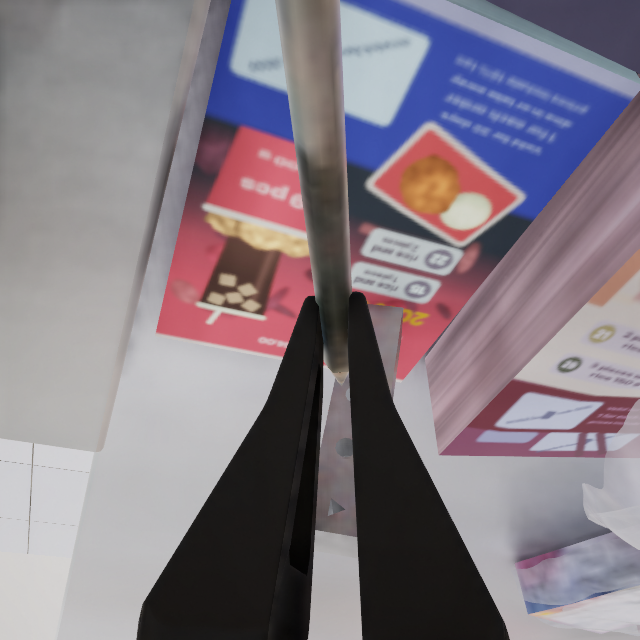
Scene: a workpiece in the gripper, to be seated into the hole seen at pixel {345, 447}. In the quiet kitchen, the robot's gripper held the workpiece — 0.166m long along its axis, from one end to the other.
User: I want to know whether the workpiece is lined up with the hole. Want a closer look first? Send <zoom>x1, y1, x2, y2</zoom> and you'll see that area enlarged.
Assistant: <zoom>240, 260, 440, 460</zoom>
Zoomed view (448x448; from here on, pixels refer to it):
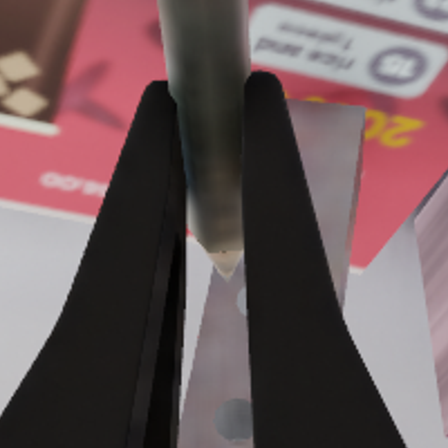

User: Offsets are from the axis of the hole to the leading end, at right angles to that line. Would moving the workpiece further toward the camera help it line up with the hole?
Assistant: Yes

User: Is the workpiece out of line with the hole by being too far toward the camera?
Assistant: No

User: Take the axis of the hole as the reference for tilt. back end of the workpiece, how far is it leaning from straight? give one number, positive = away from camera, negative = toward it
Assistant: -6.2°

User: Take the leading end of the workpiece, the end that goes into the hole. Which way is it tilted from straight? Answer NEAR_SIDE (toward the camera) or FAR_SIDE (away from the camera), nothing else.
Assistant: FAR_SIDE

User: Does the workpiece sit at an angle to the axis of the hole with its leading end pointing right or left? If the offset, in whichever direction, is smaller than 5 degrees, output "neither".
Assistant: neither

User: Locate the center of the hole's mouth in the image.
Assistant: (237, 419)

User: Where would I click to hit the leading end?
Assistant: (227, 283)

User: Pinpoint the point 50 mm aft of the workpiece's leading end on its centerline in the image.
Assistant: (208, 60)

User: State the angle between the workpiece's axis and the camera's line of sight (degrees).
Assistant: 26.1 degrees

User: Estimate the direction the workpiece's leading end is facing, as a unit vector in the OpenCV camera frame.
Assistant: [0.07, 0.54, 0.84]

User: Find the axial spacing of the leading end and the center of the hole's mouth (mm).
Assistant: 19.2 mm

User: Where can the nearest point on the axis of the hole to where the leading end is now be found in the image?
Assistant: (231, 350)

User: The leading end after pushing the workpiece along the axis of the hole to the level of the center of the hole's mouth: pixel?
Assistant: (233, 355)

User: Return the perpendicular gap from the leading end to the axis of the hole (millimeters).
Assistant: 9.9 mm
